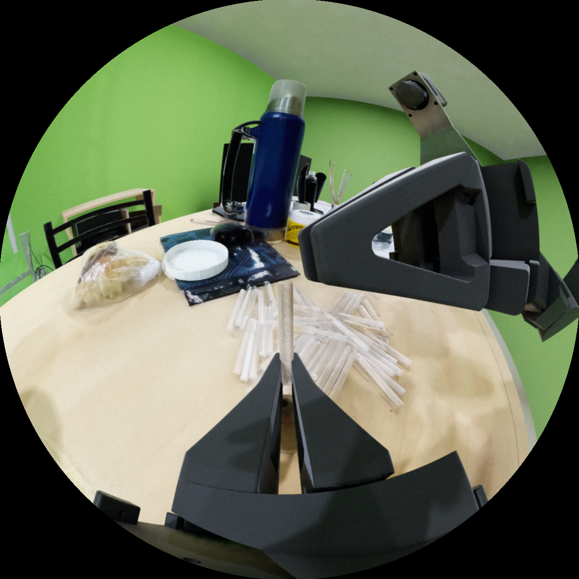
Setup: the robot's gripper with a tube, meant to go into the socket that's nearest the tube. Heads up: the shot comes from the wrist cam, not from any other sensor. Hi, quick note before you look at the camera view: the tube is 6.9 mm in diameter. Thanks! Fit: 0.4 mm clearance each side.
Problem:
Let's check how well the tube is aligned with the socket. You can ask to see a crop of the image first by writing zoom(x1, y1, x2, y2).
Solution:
zoom(230, 300, 350, 420)
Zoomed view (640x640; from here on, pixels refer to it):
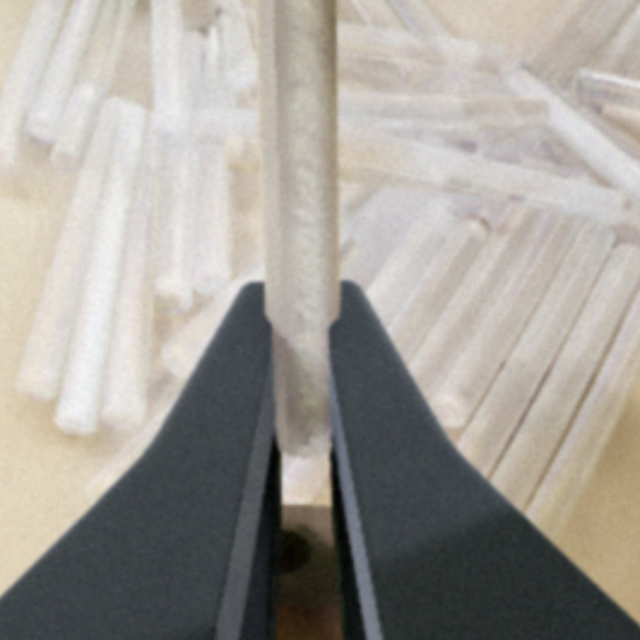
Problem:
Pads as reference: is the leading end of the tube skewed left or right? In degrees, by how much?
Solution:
0°
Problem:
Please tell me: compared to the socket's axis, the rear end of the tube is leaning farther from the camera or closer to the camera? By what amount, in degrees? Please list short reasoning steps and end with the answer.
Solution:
Leading end at (306, 439)
30 mm back along its center line: (299, 171)
If it were straight, that would be at (307, 163)
The difference has a component of 7.3 px closer to the camera
At about 4.24 px/mm, that's 7.3 / 4.24 = 1.7 mm
Its rear end leans asin(1.7 / 30) = 3° that way, so its leading end points farther from the camera
So: Closer, 3°
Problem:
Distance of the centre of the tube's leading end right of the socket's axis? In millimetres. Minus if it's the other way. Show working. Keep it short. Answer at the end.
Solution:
Leading end at (306, 439), socket at (275, 551)
Gap along the axis ≈ 15.2 mm
Pushed straight in, it lands at (305, 549)
Its miss has a component of 30.1 px right
Scale that way ≈ 9.47 px/mm
Offset = 30.1 / 9.47 = 3.2 mm
So: 3.2
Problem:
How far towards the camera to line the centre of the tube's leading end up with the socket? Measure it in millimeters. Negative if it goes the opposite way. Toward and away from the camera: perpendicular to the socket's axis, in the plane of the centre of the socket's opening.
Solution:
0.4
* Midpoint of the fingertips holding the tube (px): (302, 323)
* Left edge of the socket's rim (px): (239, 551)
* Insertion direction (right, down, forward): [-0.01, 0.99, 0.17]
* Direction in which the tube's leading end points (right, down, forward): [0.02, 0.97, 0.23]
